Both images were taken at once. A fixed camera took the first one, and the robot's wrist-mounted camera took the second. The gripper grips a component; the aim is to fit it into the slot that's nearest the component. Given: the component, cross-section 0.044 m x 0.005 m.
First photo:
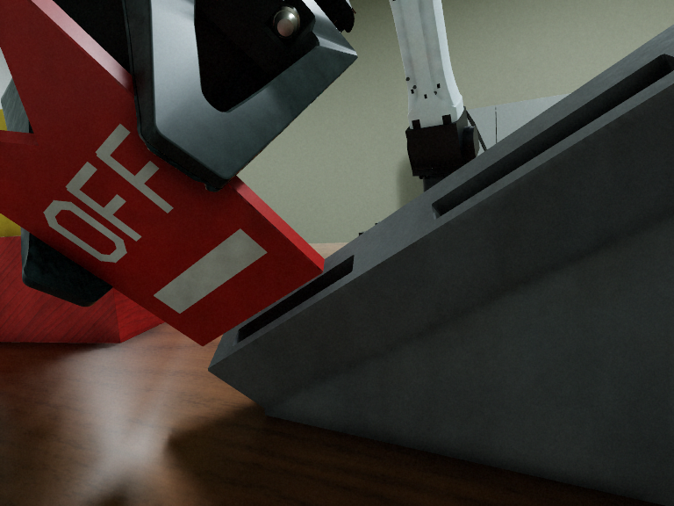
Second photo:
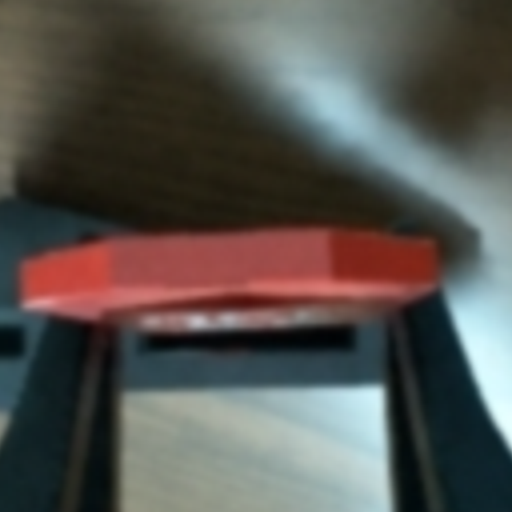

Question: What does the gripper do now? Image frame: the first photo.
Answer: Swing the component's tail end 4° away from the camera, pivoting on its leading end. Shift the component 5 mm up in the image and 2 mm away from the camera. Then slide it straight in.

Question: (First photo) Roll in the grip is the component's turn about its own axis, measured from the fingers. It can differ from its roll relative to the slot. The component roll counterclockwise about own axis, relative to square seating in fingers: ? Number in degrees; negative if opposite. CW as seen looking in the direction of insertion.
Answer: 1
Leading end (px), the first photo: [259, 306]
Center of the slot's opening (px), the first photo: [288, 304]
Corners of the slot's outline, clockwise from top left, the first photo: [238, 329], [354, 254], [352, 271], [231, 347]
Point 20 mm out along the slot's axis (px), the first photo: [230, 256]
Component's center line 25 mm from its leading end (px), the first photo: [179, 243]
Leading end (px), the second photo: [260, 314]
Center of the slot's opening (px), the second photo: [247, 337]
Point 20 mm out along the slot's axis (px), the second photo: [246, 340]
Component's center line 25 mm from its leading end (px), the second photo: [254, 307]
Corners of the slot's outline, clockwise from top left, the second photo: [135, 322], [356, 318], [357, 351], [135, 356]
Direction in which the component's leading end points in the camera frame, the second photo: [-0.01, 0.12, 0.99]
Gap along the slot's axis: 6 mm
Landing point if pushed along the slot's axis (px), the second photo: [259, 314]
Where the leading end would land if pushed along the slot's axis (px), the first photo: [277, 320]
